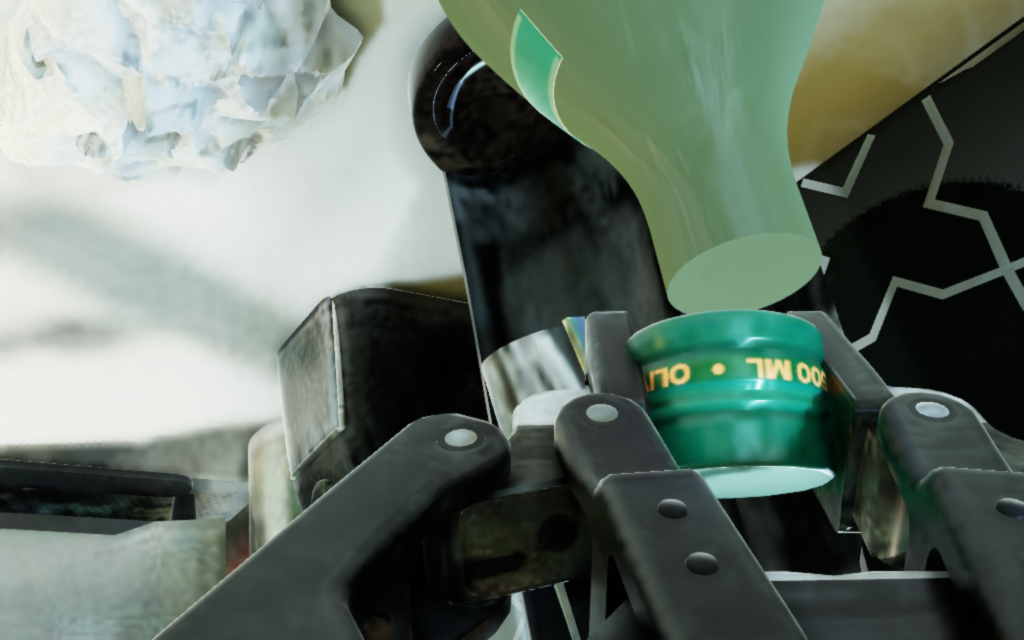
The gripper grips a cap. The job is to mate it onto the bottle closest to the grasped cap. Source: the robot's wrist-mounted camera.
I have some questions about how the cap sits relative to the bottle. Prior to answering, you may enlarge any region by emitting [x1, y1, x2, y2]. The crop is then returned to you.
[440, 120, 880, 560]
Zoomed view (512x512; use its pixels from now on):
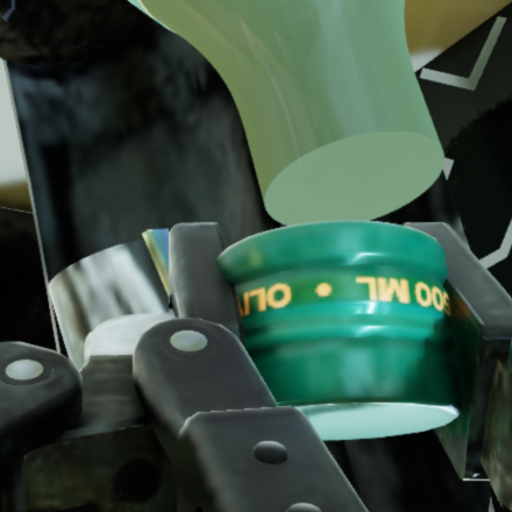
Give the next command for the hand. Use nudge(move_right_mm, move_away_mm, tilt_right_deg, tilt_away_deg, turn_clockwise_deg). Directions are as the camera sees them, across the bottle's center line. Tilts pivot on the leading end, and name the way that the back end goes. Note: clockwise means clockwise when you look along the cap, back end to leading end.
nudge(6.3, -1.3, 11, -7, 0)
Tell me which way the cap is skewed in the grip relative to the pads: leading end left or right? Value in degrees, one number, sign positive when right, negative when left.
0
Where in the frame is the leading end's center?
(326,255)
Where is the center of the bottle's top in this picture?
(353,183)
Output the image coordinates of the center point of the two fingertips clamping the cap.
(302,280)
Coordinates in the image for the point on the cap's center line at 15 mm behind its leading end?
(334,362)
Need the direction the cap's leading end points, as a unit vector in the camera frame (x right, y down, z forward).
[-0.01, -0.94, 0.33]
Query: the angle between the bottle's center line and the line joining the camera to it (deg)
62
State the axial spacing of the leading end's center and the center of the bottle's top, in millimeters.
8.9
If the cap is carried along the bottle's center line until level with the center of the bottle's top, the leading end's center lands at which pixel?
(310,200)
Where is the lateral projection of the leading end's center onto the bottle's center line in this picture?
(370,238)
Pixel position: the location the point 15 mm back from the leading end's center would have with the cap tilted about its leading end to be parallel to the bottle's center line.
(354,355)
